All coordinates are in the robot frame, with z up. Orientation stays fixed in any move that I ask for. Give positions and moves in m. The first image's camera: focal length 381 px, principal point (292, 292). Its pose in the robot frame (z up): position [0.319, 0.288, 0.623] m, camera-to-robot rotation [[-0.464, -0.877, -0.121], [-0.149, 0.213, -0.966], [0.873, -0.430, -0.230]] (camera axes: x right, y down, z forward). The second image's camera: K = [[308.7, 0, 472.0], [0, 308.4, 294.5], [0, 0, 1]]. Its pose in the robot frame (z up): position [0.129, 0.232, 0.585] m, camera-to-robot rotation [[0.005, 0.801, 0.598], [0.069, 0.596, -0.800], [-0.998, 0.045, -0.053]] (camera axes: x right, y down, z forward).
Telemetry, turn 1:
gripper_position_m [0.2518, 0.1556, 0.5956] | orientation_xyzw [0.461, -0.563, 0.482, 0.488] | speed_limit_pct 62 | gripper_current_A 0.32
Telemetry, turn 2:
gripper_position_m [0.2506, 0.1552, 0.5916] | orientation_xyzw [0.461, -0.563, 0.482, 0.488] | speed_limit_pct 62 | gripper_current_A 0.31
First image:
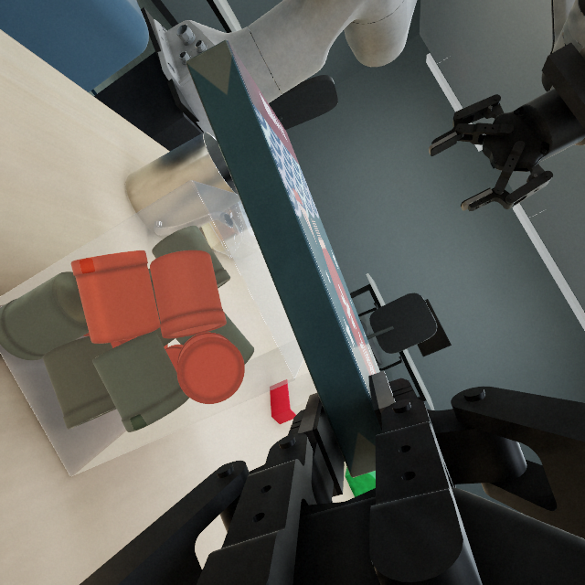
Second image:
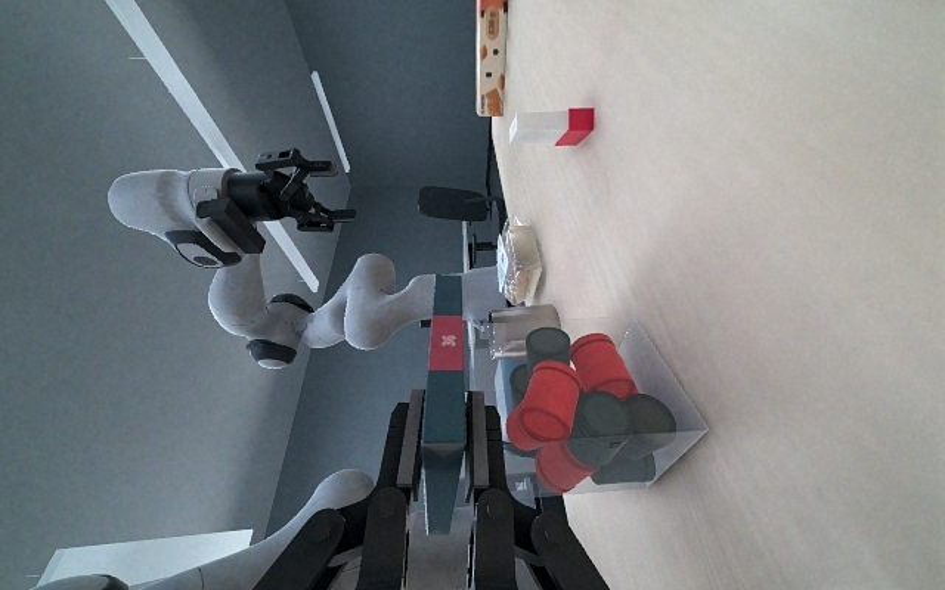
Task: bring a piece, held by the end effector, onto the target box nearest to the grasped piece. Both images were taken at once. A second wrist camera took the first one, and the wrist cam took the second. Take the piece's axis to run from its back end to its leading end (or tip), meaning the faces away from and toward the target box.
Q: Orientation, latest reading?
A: [0.461, -0.563, 0.482, 0.488]
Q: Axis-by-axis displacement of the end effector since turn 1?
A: [-0.0012, -0.0004, -0.0040]
